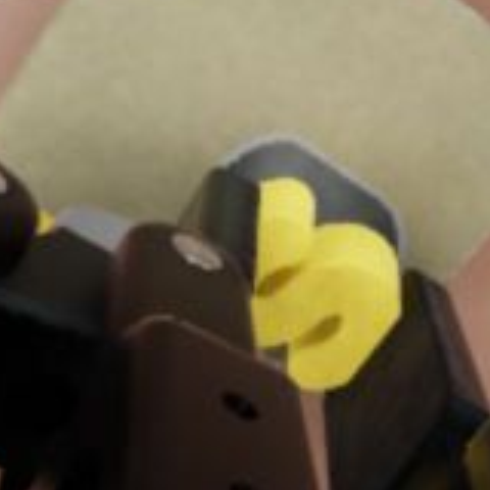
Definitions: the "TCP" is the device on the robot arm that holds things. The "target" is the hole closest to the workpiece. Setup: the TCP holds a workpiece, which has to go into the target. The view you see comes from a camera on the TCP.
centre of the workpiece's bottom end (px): [302, 264]
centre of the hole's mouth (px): [298, 238]
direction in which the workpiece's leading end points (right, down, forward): [0.04, -0.52, 0.85]
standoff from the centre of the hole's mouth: 2.6 mm
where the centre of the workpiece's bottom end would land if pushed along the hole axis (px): [301, 256]
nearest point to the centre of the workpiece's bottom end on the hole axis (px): [299, 245]
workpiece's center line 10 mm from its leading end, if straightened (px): [305, 296]

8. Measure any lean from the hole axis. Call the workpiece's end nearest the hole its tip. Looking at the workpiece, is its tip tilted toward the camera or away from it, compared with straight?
toward

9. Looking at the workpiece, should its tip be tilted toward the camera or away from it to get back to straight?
away

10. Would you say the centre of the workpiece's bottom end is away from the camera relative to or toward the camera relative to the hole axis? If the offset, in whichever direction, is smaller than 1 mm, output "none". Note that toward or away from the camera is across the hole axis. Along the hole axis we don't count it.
away

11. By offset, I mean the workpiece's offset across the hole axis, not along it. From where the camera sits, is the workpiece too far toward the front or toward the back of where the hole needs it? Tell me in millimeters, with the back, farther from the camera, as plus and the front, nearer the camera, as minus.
+2.7 mm
